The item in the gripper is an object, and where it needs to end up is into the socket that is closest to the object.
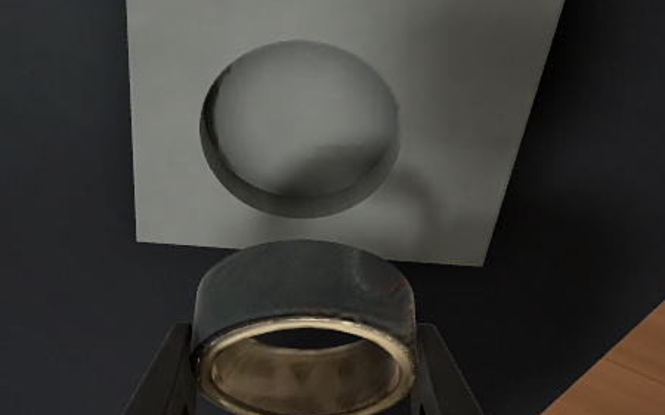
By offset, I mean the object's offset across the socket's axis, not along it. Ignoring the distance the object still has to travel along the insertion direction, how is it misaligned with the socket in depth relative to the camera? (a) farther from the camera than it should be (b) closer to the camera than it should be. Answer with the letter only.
a
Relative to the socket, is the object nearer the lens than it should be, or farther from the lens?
Farther
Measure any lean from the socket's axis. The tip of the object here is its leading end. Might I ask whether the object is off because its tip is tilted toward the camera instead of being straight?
Yes
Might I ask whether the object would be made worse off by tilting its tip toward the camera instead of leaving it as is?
Yes
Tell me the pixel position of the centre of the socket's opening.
(301, 136)
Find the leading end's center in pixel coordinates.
(305, 306)
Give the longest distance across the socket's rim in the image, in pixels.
202 px
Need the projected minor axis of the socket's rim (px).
177 px
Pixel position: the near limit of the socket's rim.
(299, 38)
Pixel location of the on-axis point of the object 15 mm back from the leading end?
(305, 369)
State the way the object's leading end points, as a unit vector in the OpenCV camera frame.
[-0.01, -0.81, 0.58]
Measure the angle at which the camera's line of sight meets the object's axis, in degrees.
56°
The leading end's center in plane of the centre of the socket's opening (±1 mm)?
No
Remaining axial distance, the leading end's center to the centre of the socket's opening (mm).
40 mm
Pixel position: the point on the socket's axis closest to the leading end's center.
(303, 238)
